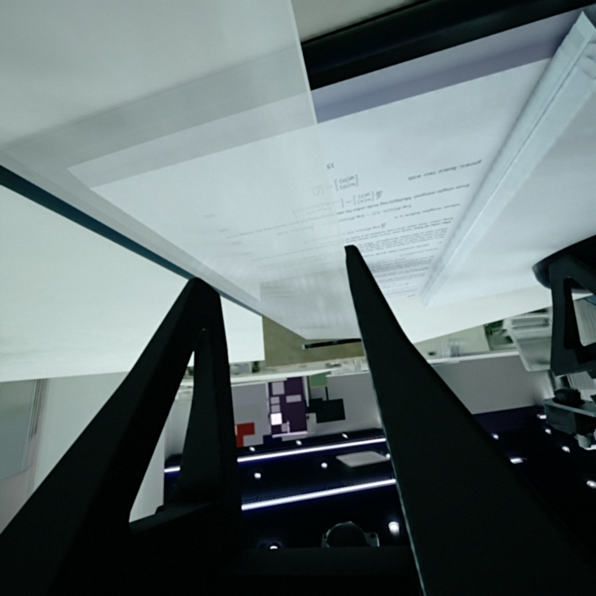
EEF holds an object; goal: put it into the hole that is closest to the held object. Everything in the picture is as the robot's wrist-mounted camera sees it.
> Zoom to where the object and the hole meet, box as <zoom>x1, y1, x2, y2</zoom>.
<zoom>260, 250, 400, 390</zoom>
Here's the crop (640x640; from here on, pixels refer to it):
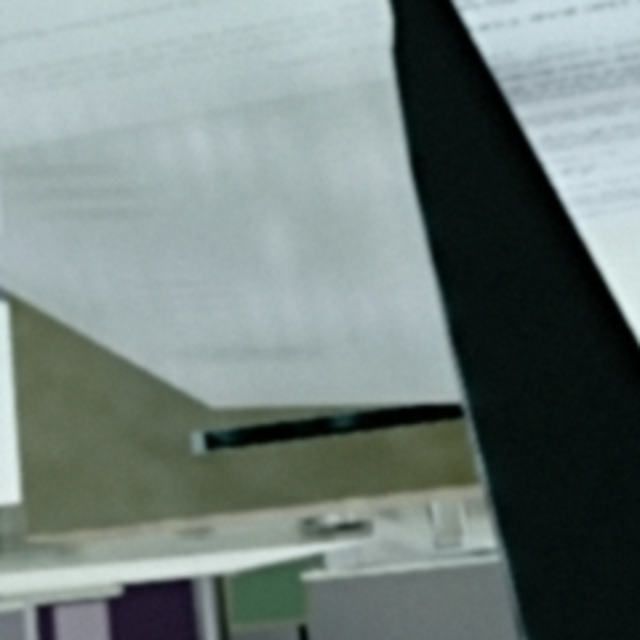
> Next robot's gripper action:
Roll the object 6.2° counterclockwise, as seen from its rear end. Move the object 2 mm left and 4 mm down in the image. Then slide it straight in.
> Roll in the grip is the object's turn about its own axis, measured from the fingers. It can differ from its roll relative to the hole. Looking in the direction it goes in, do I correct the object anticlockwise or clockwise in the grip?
anticlockwise
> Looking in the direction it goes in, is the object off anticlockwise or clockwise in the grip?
clockwise
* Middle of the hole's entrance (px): (331, 425)
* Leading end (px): (339, 398)
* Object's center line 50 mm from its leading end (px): (294, 352)
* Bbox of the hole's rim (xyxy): [202, 397, 466, 451]
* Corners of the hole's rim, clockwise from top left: (202, 432), (463, 397), (466, 417), (204, 451)
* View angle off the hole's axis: 10.1°
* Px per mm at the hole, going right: 5.9
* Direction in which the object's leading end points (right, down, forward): [0.23, 0.25, 0.94]
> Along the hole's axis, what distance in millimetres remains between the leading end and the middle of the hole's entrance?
Hard to tell from nearly end-on: about 0 to 15 mm. A side view would help.
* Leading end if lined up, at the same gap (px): (328, 423)
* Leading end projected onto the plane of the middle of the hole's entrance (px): (341, 400)
